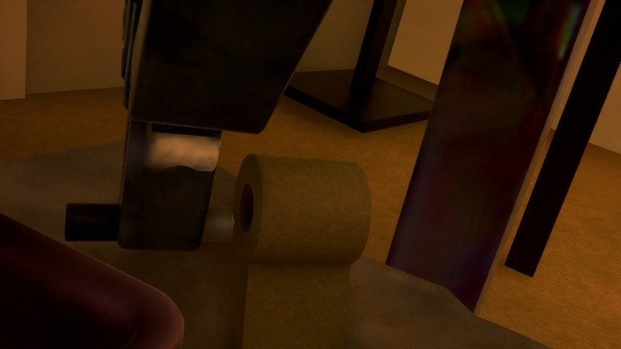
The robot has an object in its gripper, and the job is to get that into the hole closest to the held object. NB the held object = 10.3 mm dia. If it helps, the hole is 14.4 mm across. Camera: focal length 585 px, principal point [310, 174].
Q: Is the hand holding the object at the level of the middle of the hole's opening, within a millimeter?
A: No
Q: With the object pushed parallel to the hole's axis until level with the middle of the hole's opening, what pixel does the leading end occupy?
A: [245, 223]
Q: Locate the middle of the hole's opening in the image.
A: [246, 208]
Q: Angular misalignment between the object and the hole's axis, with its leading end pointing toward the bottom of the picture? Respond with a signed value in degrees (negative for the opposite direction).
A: -1.4
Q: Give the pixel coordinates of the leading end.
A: [232, 223]
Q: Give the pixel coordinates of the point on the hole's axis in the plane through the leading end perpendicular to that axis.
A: [233, 207]
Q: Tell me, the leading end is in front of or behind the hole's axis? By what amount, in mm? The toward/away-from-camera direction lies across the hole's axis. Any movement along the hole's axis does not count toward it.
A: 0.0 mm
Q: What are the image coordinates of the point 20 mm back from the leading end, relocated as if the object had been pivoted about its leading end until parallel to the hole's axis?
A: [161, 220]
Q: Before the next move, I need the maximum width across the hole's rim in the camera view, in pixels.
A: 50
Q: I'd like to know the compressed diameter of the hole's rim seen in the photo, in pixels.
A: 13
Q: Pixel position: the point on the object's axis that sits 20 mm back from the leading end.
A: [161, 222]
